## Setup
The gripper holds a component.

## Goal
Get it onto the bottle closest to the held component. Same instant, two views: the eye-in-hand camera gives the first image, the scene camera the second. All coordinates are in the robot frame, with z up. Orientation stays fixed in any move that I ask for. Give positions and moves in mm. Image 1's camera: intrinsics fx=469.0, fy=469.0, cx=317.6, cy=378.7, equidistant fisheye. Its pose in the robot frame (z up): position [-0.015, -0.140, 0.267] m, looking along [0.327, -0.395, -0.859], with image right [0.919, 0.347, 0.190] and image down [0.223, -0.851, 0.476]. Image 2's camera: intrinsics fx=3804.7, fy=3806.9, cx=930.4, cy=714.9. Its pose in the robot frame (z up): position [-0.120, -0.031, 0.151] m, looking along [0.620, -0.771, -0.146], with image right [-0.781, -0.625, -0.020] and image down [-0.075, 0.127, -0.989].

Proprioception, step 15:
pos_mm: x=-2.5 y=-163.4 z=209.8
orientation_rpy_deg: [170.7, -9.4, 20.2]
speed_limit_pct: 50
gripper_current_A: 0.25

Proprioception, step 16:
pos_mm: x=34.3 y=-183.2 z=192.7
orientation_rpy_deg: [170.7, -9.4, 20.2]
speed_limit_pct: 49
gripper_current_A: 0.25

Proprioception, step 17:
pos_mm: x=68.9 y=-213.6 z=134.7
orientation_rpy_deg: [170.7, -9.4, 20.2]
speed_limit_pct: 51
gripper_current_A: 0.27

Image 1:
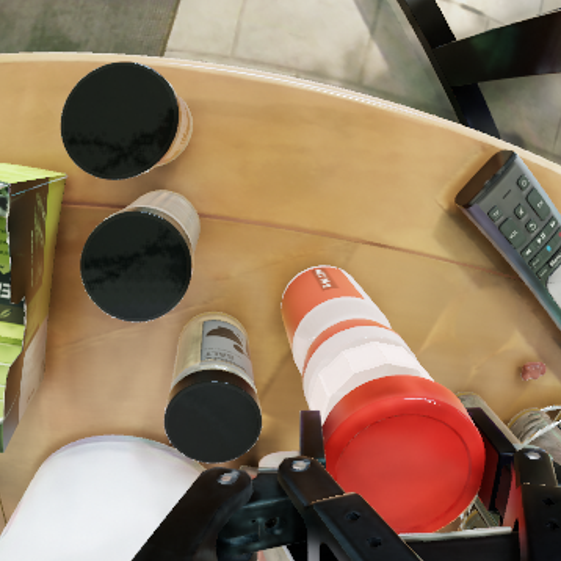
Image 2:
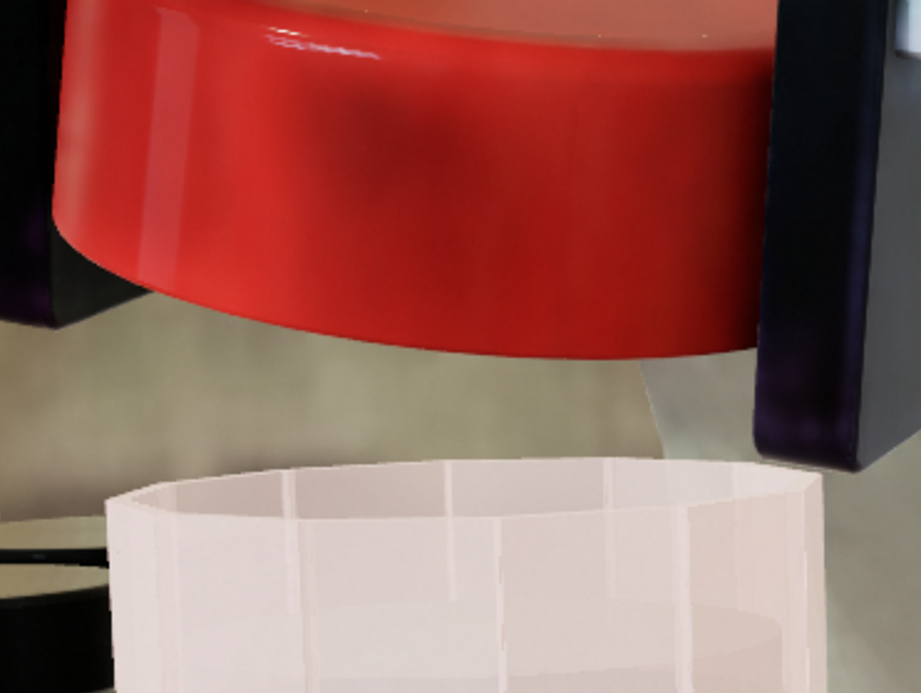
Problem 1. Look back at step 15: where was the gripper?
x=-2.5 y=-163.4 z=209.8
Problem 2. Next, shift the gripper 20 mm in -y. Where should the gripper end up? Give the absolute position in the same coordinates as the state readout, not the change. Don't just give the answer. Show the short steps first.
Now at x=68.9 y=-213.6 z=134.7
Move by x=0.0 y=-20.0 z=0.0
x: 68.9 + 0.0 = 68.9
y: -213.6 - 20.0 = -233.6
z: 134.7 + 0.0 = 134.7
Answer: x=68.9 y=-233.6 z=134.7
